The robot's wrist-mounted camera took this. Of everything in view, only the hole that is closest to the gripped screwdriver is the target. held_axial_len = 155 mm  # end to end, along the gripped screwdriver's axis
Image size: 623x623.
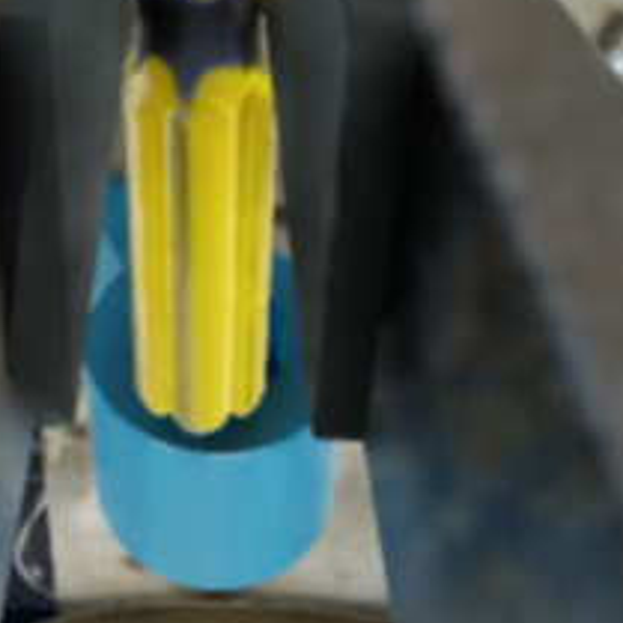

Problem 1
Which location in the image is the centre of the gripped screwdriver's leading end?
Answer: (199, 384)
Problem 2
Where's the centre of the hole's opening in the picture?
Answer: (215, 333)
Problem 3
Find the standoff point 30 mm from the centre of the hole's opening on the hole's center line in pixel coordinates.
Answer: (218, 170)
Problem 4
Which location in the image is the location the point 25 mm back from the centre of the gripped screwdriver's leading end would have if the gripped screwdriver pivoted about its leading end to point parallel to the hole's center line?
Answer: (200, 242)
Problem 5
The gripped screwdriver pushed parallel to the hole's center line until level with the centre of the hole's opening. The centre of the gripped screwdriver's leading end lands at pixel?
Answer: (199, 402)
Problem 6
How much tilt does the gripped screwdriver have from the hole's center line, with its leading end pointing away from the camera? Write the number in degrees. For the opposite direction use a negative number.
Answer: -3
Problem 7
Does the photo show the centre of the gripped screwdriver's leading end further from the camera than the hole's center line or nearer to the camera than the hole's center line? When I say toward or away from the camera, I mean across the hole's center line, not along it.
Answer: nearer
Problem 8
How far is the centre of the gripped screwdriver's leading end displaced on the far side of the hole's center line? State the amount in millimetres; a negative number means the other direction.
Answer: -11
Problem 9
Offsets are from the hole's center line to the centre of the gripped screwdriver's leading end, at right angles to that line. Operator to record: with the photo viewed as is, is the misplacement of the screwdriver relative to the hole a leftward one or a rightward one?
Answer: Leftward
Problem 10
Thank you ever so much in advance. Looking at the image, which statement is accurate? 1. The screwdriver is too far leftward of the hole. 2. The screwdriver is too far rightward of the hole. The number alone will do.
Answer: 1
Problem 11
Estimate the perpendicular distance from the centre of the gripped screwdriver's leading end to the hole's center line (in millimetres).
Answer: 11
